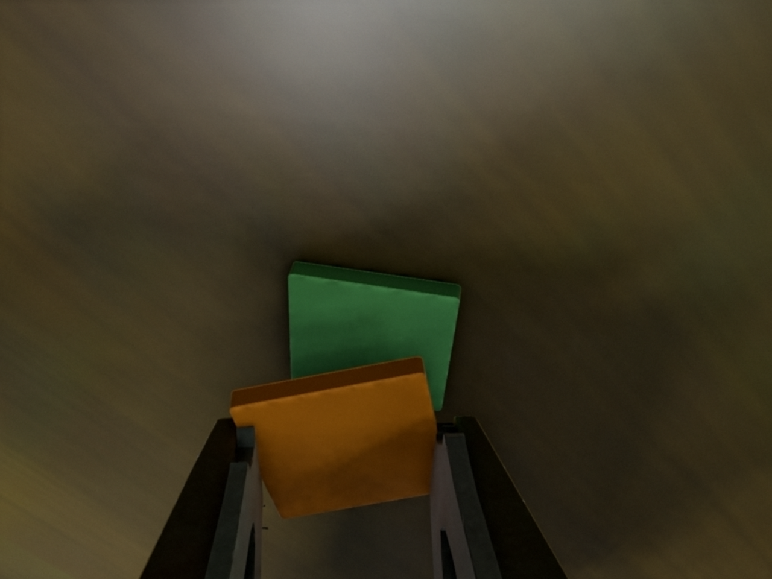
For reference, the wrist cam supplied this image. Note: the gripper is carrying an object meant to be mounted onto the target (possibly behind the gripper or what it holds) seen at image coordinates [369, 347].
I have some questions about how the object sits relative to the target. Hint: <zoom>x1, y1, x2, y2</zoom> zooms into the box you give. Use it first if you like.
<zoom>150, 179, 550, 579</zoom>
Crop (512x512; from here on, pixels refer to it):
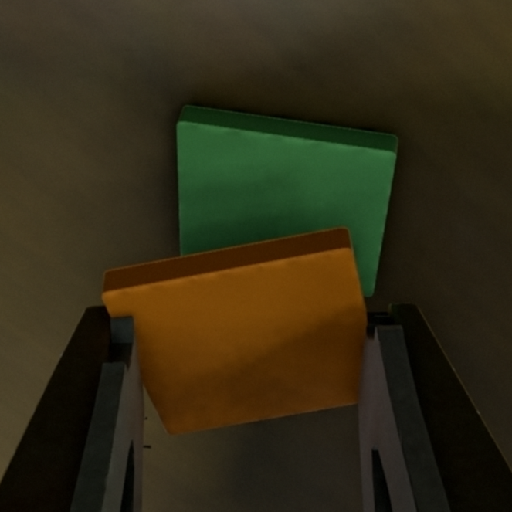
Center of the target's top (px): [280, 215]
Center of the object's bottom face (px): [250, 325]
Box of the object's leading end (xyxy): [102, 224, 380, 412]
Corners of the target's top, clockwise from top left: [175, 121], [397, 153], [373, 298], [179, 268]
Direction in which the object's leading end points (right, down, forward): [-0.08, -0.64, 0.76]
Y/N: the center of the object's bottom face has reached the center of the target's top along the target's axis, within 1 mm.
No
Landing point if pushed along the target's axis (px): [277, 214]
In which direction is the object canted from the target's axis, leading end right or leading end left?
Left
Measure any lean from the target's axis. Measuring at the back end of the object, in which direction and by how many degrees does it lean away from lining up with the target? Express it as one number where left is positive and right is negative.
-12°
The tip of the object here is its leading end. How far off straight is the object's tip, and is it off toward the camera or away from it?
4°, away from the camera
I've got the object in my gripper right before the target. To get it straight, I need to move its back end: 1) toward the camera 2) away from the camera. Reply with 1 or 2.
2
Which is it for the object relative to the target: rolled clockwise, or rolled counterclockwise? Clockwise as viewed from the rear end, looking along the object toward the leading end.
Counterclockwise
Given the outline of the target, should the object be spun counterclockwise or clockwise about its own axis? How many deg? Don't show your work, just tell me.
14° clockwise
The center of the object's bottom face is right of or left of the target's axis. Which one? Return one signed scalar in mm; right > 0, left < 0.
0
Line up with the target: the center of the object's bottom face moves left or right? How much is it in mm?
0 mm
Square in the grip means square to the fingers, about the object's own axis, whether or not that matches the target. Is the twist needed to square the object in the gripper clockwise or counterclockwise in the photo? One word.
clockwise
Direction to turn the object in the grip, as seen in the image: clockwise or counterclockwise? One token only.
clockwise
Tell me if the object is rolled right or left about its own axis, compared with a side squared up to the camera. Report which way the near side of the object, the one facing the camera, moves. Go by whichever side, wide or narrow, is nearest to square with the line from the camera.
Left
